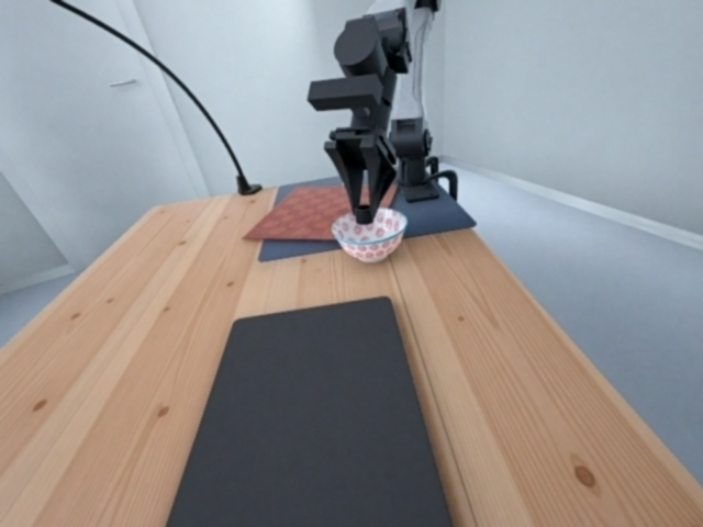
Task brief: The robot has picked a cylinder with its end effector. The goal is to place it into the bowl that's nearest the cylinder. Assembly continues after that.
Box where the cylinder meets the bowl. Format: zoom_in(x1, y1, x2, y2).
zoom_in(310, 140, 440, 270)
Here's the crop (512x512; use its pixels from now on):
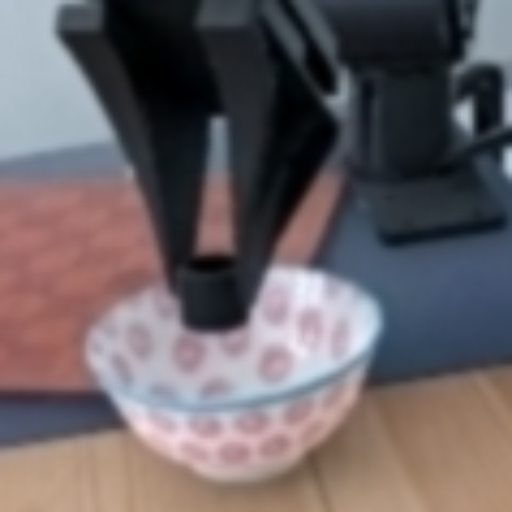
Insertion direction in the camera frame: [0.14, 0.82, 0.55]
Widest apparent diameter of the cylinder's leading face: 71 px
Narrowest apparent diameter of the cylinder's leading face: 25 px
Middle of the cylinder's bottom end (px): (215, 322)
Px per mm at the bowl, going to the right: 2.5
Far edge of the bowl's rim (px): (224, 269)
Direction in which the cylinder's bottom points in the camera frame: [0.08, 0.88, 0.46]
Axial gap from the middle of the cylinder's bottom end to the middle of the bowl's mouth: 2.1 mm

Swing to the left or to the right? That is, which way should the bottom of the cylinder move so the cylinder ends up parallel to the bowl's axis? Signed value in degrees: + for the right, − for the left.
4
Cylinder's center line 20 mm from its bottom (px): (213, 274)
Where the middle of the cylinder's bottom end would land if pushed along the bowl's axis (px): (216, 326)
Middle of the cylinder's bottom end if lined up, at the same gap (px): (232, 324)
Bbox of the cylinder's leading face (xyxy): [180, 309, 251, 335]
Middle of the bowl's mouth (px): (232, 328)

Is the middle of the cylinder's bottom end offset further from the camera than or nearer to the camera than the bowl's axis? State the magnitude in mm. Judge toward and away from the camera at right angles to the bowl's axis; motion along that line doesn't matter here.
Unclear from this view: probably between 3.0 mm nearer and 13.0 mm further. A closer look or another angle would help.

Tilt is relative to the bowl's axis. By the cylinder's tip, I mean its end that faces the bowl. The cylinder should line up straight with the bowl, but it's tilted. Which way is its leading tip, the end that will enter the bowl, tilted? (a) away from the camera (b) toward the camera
b
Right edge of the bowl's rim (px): (374, 309)
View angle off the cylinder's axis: 69°
